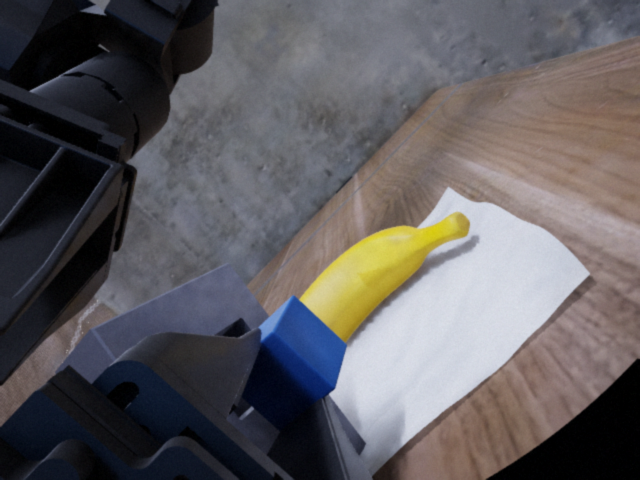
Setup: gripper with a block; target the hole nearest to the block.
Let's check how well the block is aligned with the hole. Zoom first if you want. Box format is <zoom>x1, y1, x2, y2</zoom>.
<zoom>130, 250, 360, 480</zoom>
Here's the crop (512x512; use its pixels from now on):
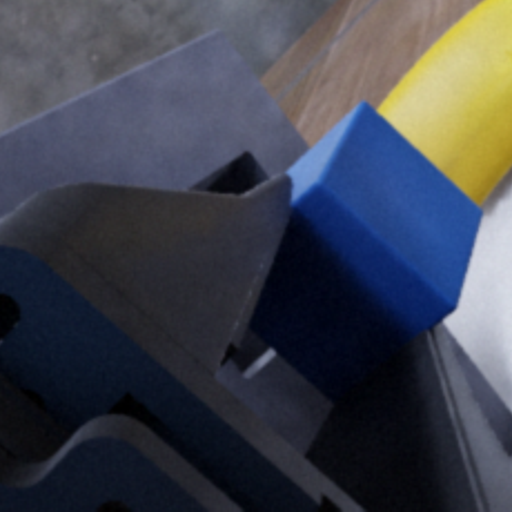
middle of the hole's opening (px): (247, 256)
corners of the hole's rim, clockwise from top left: (132, 224), (248, 149), (350, 285), (247, 380)
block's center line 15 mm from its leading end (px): (360, 239)
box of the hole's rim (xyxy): [132, 149, 350, 380]
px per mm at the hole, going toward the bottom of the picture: 6.5
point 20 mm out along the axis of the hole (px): (322, 197)
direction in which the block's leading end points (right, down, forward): [-0.67, 0.65, 0.37]
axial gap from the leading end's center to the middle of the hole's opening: 5.5 mm
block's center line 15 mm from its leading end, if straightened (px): (354, 251)
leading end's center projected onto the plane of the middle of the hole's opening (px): (275, 310)
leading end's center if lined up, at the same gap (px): (267, 241)

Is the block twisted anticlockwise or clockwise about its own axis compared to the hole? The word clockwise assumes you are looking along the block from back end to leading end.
anticlockwise

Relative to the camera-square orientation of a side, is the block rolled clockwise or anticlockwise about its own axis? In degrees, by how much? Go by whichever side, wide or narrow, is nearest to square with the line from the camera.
14° anticlockwise

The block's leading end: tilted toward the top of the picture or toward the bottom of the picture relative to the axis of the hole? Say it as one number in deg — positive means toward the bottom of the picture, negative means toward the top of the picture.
3

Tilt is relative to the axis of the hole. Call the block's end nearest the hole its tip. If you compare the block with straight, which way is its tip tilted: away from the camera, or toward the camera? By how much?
Toward the camera, 11 degrees

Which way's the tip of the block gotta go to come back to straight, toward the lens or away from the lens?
Away
